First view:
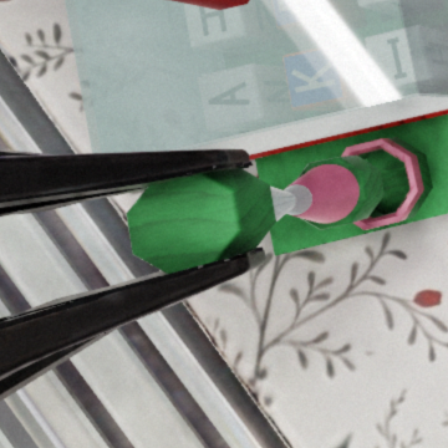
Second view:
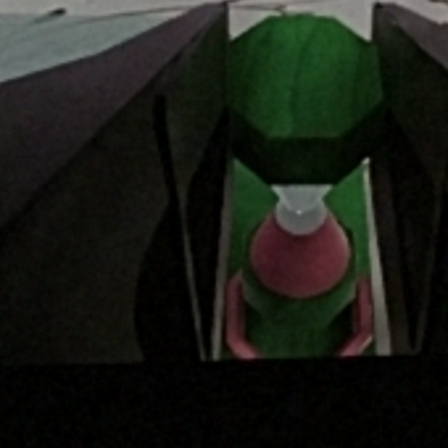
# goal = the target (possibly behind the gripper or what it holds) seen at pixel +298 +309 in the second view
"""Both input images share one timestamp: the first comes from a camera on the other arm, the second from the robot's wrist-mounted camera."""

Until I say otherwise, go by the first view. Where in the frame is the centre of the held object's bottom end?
(349,189)

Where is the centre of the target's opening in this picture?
(372,184)

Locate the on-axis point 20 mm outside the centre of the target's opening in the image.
(331,193)

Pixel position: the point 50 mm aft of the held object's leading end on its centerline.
(232,212)

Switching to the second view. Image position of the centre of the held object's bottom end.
(300,279)

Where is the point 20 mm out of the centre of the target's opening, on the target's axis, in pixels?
(300,283)

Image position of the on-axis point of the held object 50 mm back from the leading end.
(301,133)

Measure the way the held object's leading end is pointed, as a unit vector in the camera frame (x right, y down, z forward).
[-0.10, 0.55, 0.83]

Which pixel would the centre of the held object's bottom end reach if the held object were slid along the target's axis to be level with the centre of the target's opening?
(298,299)

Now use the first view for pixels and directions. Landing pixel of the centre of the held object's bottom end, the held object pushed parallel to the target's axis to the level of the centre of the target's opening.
(378,182)

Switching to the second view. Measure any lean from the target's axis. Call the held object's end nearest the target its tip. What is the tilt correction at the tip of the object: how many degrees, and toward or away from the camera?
8° away from the camera

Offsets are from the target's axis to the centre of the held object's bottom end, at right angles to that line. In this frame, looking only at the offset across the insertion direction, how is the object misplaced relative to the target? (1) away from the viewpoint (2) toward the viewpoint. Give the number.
1

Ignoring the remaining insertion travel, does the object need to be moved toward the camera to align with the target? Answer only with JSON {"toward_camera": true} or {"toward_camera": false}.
{"toward_camera": true}

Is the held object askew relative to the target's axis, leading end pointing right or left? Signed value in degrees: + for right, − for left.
1
